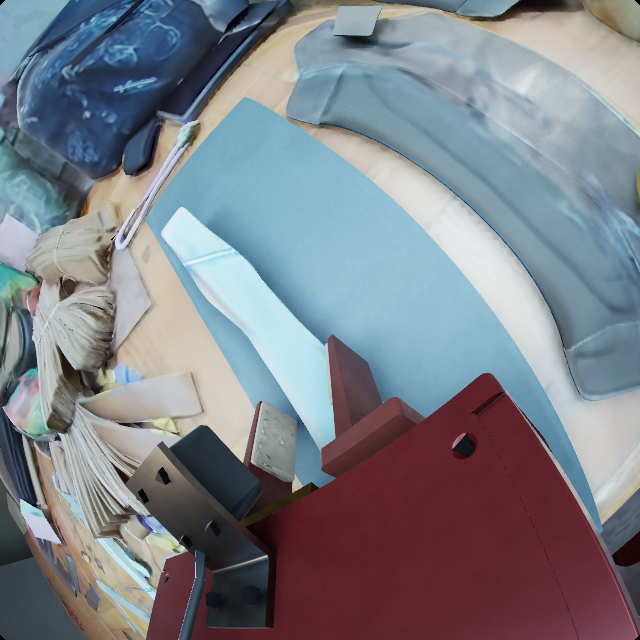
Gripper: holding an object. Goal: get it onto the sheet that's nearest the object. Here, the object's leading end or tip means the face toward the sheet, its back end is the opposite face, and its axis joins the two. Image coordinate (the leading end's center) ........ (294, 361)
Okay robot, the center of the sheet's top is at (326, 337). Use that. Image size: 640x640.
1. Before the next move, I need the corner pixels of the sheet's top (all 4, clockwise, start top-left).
(254, 87), (622, 525), (411, 633), (142, 213)
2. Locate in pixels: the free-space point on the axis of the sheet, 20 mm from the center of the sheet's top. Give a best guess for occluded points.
(311, 336)
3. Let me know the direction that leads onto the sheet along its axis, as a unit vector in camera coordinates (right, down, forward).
[0.39, 0.07, 0.92]
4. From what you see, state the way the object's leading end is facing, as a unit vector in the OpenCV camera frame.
[0.39, -0.07, 0.92]
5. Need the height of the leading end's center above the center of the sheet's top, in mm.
14.3
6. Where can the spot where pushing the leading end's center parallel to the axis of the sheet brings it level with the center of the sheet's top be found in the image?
(307, 360)
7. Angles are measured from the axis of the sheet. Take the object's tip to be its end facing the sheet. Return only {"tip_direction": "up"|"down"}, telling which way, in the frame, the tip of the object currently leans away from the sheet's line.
{"tip_direction": "up"}
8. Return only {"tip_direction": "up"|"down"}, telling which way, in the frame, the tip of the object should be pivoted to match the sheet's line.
{"tip_direction": "down"}
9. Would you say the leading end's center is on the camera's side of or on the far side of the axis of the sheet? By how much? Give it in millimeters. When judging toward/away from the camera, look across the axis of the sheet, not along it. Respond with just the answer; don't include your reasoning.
12.1 mm to the far side
